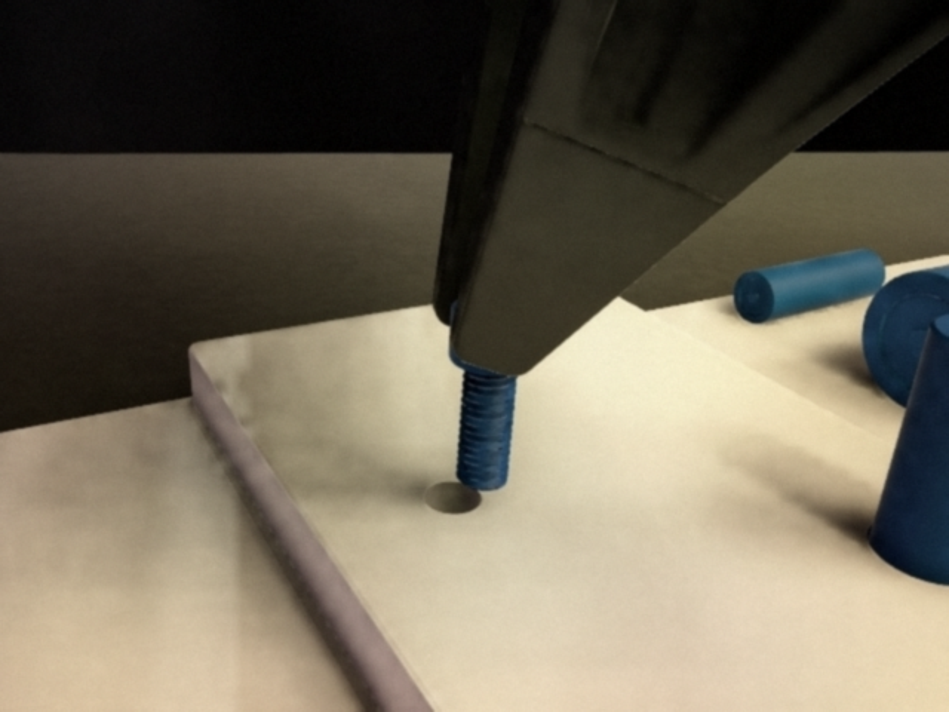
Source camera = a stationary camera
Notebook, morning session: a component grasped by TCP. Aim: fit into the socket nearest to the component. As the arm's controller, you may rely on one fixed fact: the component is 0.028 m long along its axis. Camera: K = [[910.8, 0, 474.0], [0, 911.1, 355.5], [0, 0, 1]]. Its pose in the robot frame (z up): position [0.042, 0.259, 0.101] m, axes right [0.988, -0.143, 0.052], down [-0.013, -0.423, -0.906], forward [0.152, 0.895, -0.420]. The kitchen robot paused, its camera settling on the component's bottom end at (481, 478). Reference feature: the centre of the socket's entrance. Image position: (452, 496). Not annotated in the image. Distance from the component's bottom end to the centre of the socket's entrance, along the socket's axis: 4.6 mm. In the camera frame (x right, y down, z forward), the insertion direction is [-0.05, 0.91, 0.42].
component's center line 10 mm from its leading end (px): (486, 421)
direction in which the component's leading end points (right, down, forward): [-0.07, 0.91, 0.40]
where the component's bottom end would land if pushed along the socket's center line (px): (479, 502)
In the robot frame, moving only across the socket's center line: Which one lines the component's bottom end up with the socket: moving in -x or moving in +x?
-x
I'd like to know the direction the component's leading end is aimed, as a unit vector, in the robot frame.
[-0.02, -0.02, -1.00]
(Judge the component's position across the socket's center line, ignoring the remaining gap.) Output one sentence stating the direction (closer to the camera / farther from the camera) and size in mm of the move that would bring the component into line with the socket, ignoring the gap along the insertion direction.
Move it 1.3 mm farther from the camera.
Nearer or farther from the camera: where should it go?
farther
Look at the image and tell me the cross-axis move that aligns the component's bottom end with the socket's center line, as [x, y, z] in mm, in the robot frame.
[-4.1, 2.0, 0.0]
